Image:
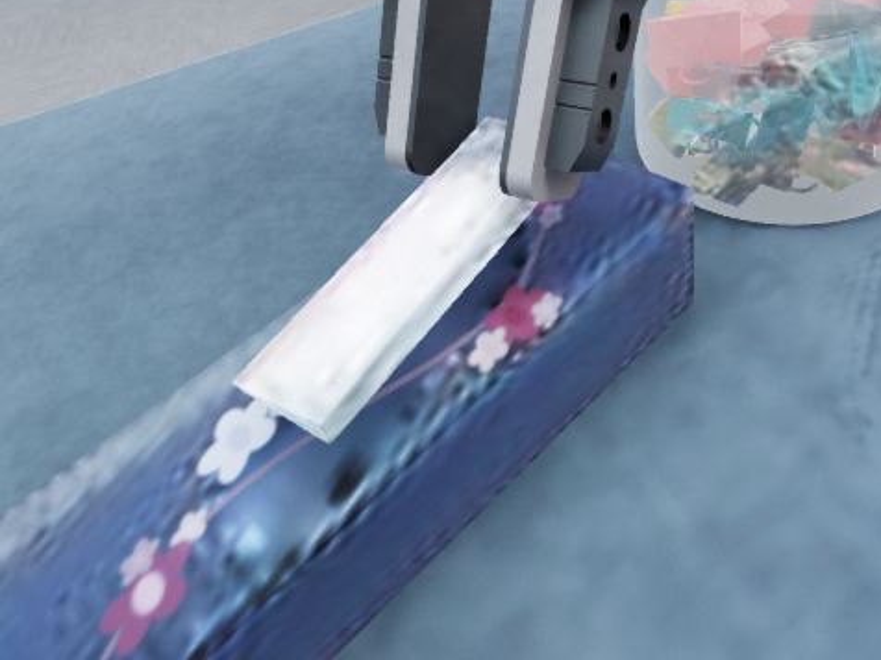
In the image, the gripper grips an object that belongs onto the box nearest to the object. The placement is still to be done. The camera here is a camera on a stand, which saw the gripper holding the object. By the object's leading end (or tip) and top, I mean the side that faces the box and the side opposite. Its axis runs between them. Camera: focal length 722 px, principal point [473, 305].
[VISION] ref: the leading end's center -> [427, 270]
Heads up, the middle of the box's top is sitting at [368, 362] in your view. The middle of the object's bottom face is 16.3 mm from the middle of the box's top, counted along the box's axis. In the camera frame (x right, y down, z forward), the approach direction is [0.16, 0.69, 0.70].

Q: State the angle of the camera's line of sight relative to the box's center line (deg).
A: 44°
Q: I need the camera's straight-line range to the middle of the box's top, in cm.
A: 14.8 cm
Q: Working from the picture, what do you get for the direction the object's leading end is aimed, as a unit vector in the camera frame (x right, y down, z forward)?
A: [0.18, 0.69, 0.70]
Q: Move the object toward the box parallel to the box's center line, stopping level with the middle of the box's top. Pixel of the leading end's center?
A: [443, 327]
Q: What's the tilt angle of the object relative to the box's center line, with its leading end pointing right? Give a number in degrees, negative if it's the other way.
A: 1
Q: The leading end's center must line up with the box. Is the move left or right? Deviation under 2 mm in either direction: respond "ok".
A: Left
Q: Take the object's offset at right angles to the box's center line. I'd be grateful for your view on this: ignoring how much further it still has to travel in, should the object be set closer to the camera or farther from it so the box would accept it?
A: closer
